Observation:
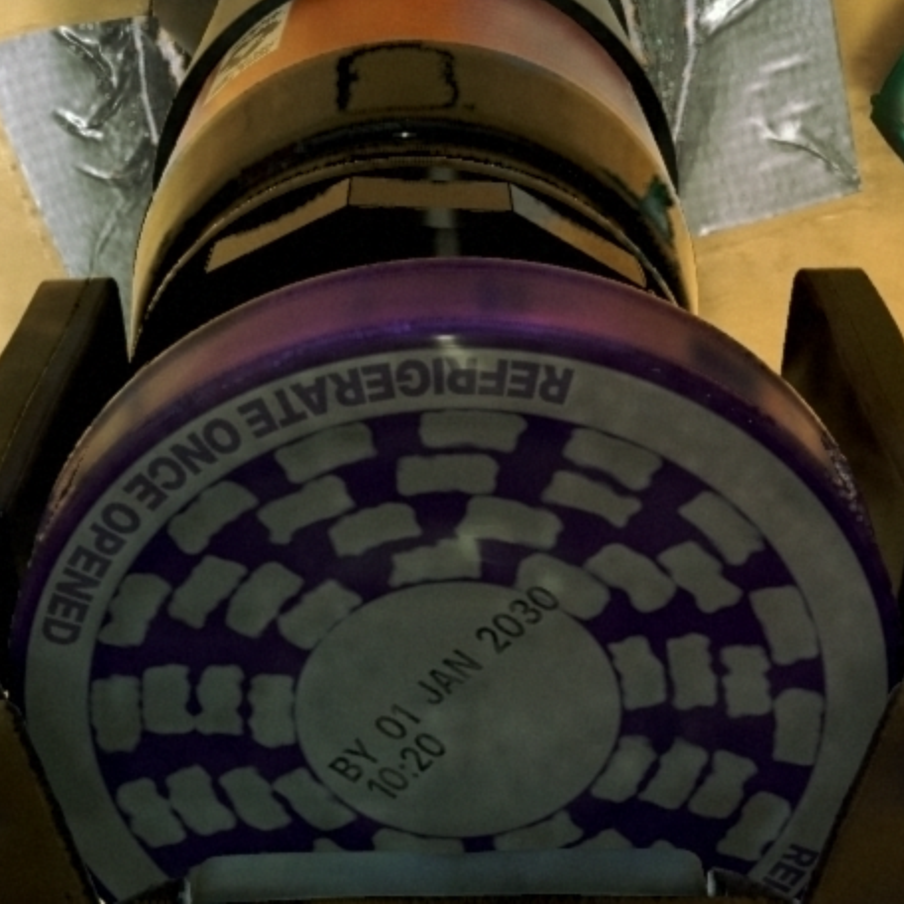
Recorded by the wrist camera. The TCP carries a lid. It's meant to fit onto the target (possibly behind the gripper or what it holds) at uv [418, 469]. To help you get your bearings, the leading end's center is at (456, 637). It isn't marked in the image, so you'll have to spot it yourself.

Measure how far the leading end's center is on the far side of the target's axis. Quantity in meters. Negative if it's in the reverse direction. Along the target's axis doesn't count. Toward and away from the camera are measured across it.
-0.005
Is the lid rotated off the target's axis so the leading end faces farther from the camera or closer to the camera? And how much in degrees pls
Farther, 1°
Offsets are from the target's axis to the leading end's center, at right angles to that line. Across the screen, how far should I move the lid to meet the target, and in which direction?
3 mm to the left
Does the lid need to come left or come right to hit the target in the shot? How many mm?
Left, 3 mm
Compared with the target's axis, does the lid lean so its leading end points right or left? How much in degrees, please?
Right, 1°
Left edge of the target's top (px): (125, 475)
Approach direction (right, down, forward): [-0.03, -0.36, 0.93]
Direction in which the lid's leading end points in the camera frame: [-0.01, -0.34, 0.94]
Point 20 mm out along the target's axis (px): (417, 606)
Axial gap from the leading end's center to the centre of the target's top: 0.029 m
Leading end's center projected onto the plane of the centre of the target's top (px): (449, 427)
